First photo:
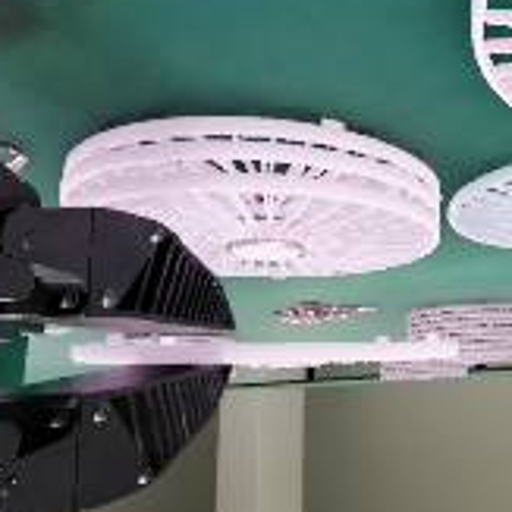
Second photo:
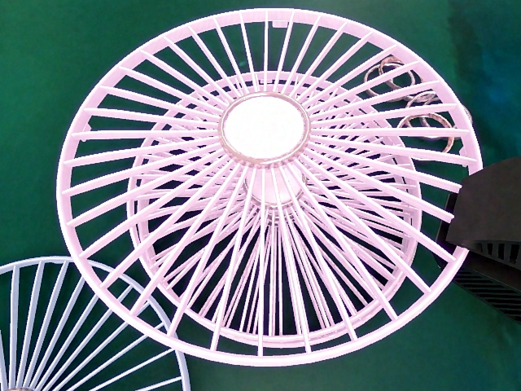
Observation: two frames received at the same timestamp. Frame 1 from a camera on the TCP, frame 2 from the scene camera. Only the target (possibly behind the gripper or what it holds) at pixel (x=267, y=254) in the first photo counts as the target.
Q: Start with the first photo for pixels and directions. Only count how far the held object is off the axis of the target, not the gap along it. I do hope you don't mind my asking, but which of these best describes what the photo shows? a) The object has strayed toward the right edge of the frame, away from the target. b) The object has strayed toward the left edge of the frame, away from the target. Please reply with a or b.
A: a

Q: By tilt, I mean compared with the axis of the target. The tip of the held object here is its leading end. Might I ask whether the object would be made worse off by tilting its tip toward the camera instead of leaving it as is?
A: Yes
